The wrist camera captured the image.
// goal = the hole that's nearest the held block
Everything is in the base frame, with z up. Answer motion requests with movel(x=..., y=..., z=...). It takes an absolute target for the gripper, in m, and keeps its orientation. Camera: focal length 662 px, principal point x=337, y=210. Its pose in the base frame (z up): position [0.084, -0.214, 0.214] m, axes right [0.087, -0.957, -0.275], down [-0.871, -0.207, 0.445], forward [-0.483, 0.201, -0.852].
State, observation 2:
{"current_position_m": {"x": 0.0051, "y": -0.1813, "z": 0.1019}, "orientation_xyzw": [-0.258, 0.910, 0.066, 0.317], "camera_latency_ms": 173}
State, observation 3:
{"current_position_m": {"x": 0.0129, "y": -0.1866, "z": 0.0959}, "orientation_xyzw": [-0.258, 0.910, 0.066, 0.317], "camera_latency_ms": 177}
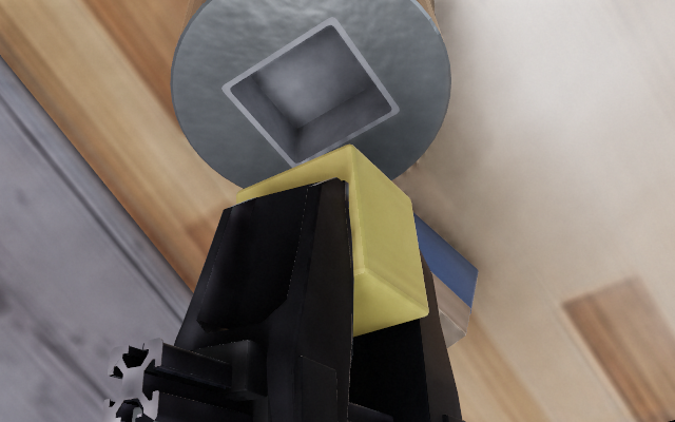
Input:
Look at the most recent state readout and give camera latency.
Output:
177 ms
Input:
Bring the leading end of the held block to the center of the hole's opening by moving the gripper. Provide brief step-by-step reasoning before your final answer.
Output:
Now at {"x": 0.0129, "y": -0.1866, "z": 0.0959}
Move by {"x": 0.0087, "y": 0.0145, "z": -0.0334}
x: 0.0129 + 0.0087 = 0.0216
y: -0.1866 + 0.0145 = -0.1721
z: 0.0959 - 0.0334 = 0.0625
=> movel(x=0.0216, y=-0.1721, z=0.0625)
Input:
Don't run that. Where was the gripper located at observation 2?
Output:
{"x": 0.0051, "y": -0.1813, "z": 0.1019}
